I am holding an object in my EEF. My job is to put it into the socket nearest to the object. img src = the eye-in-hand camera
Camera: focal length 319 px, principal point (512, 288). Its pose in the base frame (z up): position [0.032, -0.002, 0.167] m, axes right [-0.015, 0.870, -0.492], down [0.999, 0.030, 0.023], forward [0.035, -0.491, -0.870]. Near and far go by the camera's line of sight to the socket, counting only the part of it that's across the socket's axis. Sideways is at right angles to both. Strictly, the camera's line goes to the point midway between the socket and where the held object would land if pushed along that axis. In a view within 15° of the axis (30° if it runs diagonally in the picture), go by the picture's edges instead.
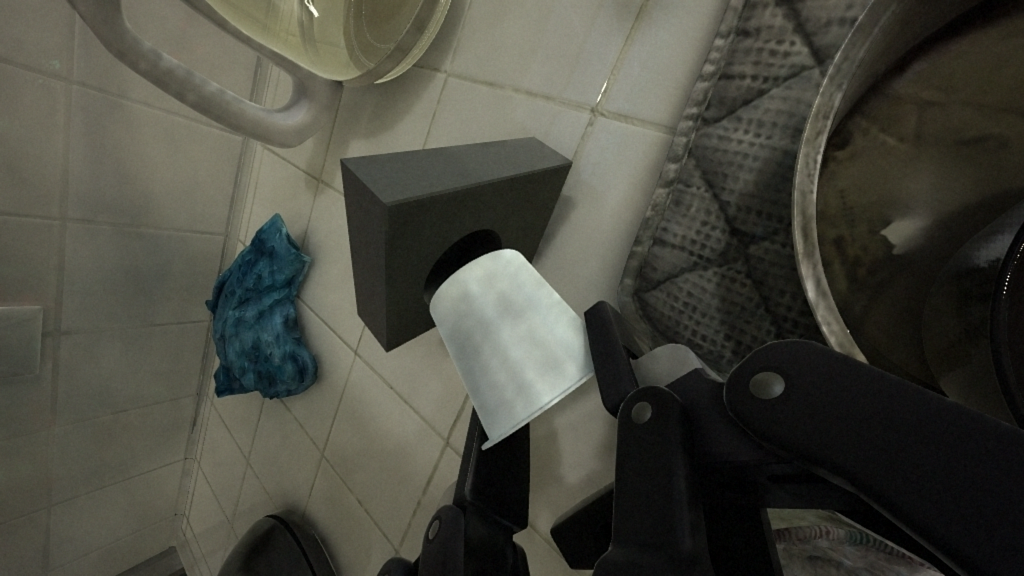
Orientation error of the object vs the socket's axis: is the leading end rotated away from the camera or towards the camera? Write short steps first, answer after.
If it were straight, the object would be seen about 63° from end-on
It's seen about 68° from end-on
Its rear end leans 68 - 63 = 5° away from the camera, so its leading end points towards the camera
Answer: Towards
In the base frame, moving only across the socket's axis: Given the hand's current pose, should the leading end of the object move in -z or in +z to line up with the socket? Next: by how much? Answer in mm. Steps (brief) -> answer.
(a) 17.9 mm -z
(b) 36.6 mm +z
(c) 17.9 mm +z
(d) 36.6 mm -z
Move down in the image ≈ -0.5 mm, along [0.72, -0.55, 0.42]
Move away from the camera ≈ 19.4 mm, along [0.33, -0.25, -0.91]
z: -0.5 × 0.42 + 19.4 × -0.91 = -17.9 mm
Answer: a
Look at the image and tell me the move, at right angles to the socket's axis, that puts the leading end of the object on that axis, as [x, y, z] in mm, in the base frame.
[6.1, -4.6, -17.8]
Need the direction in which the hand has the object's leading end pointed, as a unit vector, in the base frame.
[-0.76, -0.65, 0.00]
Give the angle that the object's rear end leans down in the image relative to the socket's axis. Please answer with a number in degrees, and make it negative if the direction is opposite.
11
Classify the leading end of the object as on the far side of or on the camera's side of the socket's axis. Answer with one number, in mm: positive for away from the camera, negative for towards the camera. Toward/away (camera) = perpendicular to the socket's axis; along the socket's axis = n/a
-19.4
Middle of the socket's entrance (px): (465, 270)
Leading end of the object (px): (476, 282)
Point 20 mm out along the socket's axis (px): (497, 301)
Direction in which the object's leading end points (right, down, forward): [-0.55, -0.78, 0.30]
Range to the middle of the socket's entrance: 13.5 cm
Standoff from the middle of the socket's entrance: 17.4 mm
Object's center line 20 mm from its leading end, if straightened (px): (516, 322)
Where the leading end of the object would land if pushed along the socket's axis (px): (445, 252)
